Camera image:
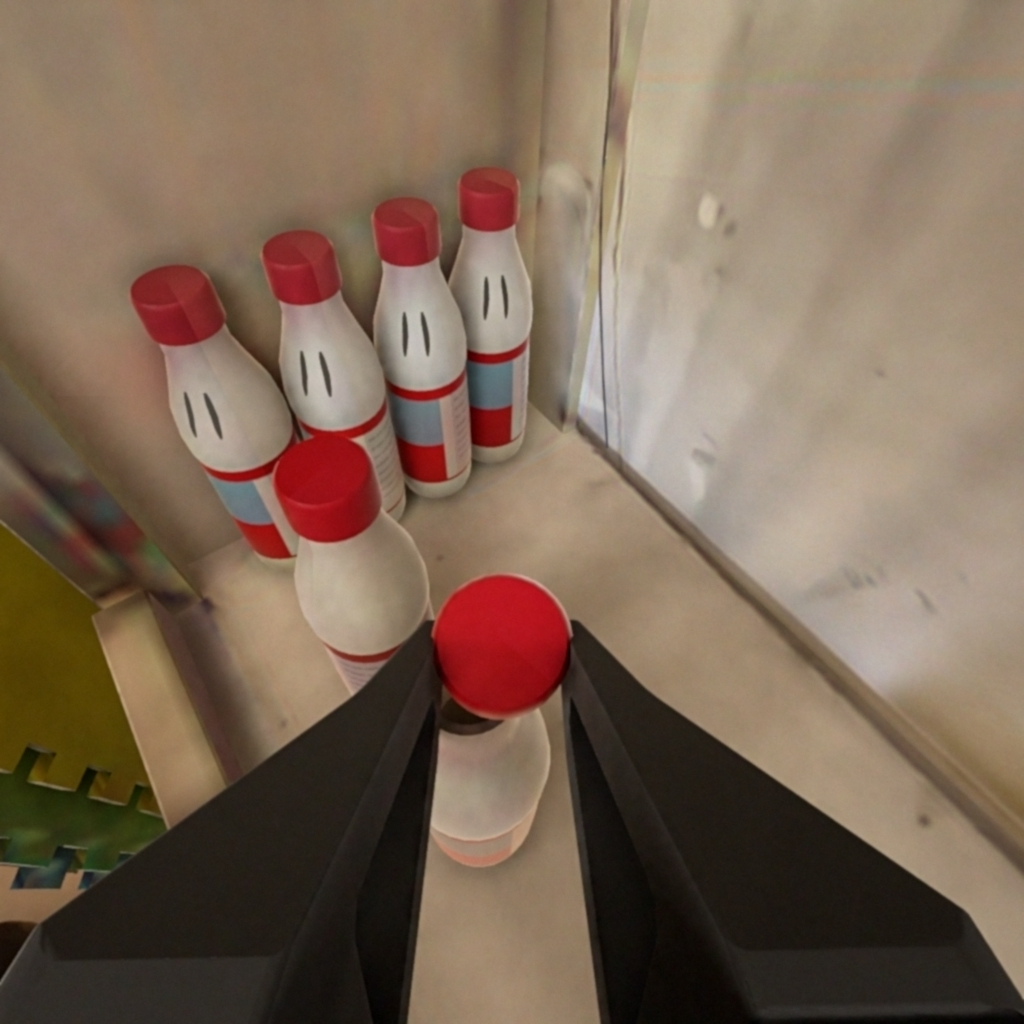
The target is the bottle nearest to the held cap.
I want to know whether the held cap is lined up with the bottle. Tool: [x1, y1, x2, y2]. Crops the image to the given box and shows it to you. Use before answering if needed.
[370, 510, 630, 770]
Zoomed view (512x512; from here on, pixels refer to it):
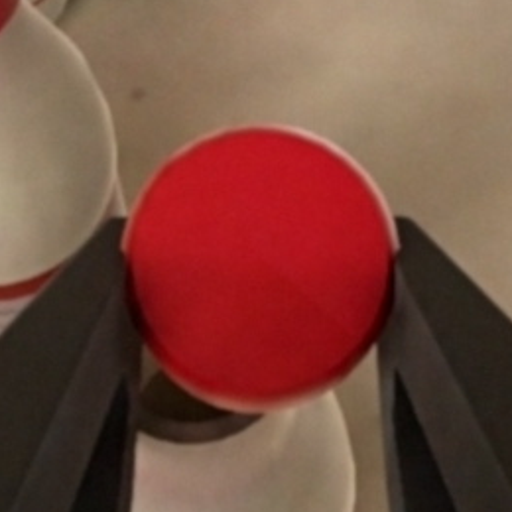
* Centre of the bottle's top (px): (194, 335)
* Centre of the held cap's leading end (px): (259, 277)
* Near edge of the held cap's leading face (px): (265, 413)
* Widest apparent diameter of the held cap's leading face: 261 px
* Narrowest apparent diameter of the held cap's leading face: 254 px
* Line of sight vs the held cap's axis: 7°
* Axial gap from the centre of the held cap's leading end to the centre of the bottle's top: 5.2 mm
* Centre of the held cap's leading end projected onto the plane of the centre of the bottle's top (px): (259, 297)

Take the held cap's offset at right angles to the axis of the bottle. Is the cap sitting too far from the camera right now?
Yes

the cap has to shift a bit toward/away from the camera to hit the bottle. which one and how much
toward, 3.6 mm

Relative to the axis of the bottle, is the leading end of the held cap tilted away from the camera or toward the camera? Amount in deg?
15° away
